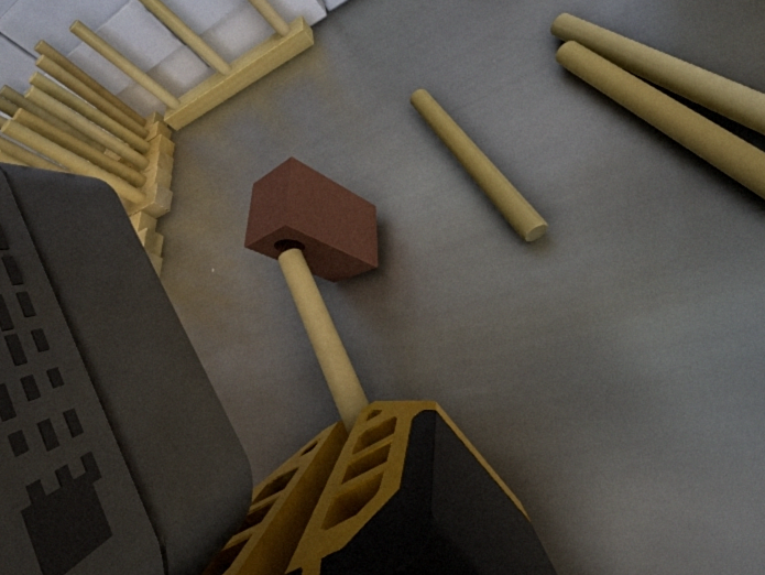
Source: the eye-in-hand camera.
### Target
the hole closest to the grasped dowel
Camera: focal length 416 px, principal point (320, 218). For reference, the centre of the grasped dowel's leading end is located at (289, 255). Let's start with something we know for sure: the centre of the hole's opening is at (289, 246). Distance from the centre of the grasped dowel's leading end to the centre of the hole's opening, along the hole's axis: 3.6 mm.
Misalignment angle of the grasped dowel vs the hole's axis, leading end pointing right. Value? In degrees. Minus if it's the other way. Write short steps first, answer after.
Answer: Leading end at (289, 255)
50 mm back along its center line: (345, 388)
If it were straight, that would be at (276, 403)
The difference has a component of 67.0 px right
At about 3.26 px/mm, that's 67.0 / 3.26 = 20.6 mm
Its rear end leans asin(20.6 / 50) = 24° that way, so its leading end points left
So: -24
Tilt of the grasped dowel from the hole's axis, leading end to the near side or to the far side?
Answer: far side
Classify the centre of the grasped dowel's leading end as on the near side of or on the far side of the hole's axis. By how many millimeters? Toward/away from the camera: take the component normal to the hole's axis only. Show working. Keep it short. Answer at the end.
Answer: Leading end at (289, 255), hole at (289, 246)
Gap along the axis ≈ 3.6 mm
Pushed straight in, it lands at (290, 246)
Its miss has a component of 0.3 px to the near side
Scale that way ≈ 1.21 px/mm
Offset = 0.3 / 1.21 = 0.2 mm
So: near side, 0.2 mm
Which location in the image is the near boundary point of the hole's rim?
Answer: (290, 239)
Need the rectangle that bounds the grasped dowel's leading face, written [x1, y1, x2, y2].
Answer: [277, 247, 301, 262]
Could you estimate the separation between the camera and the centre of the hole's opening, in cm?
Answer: 15.6 cm
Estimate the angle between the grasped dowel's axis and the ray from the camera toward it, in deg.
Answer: 62°
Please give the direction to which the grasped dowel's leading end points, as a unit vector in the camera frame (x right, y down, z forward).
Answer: [-0.38, -0.77, 0.52]
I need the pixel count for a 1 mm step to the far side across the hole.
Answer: 1.2
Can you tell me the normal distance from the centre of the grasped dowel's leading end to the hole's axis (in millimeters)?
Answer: 0.3 mm
